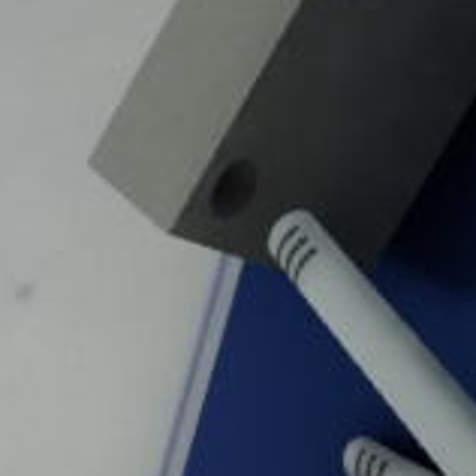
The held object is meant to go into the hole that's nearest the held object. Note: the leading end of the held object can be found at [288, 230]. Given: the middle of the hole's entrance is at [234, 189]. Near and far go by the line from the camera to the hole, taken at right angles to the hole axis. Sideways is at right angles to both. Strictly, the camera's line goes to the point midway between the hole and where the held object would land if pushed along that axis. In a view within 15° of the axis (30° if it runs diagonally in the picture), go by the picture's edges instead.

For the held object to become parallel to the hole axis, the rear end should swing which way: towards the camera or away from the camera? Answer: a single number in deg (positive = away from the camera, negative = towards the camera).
7
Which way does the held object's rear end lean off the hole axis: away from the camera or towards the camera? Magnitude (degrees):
towards, 7°
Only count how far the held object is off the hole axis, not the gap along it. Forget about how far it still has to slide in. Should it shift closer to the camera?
No
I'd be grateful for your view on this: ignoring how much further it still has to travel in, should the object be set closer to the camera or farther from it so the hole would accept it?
farther
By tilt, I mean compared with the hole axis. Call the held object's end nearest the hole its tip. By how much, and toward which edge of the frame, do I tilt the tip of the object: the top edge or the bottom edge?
7° toward the bottom edge
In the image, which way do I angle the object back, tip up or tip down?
Tip down
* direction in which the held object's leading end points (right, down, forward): [-0.39, -0.45, 0.80]
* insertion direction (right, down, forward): [-0.55, -0.41, 0.73]
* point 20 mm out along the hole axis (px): [317, 253]
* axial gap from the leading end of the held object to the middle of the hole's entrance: 17.9 mm
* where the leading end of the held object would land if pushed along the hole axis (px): [214, 173]
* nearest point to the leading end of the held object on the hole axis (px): [308, 246]
